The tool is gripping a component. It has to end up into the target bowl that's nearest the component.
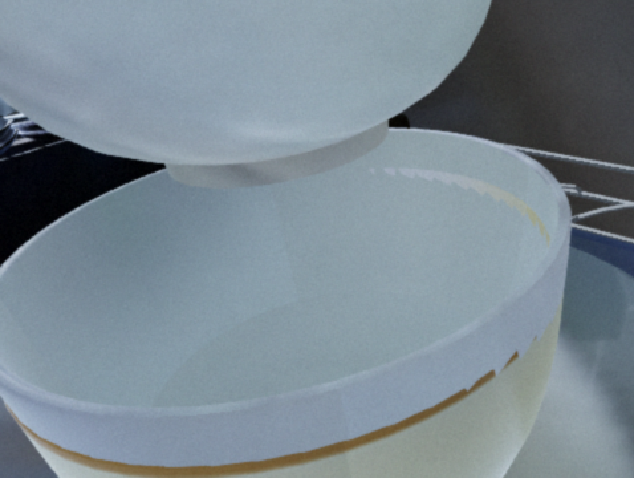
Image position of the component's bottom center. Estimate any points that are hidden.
(280, 144)

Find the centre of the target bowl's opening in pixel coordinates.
(286, 224)

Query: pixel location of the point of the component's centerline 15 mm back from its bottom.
(265, 78)

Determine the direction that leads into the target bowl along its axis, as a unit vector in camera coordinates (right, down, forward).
[0.13, 0.88, 0.45]

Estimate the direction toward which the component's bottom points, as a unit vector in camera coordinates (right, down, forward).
[0.12, 0.89, 0.45]

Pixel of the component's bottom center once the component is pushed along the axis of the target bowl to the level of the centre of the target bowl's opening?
(290, 187)

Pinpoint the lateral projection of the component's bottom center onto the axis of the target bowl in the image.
(274, 177)

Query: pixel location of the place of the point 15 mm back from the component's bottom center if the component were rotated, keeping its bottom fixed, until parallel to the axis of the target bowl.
(264, 78)

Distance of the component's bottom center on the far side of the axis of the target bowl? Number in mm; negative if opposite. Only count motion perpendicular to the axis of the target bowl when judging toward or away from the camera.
20

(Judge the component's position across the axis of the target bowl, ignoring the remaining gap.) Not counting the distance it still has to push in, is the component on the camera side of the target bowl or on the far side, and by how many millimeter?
On the far side, 20 mm.
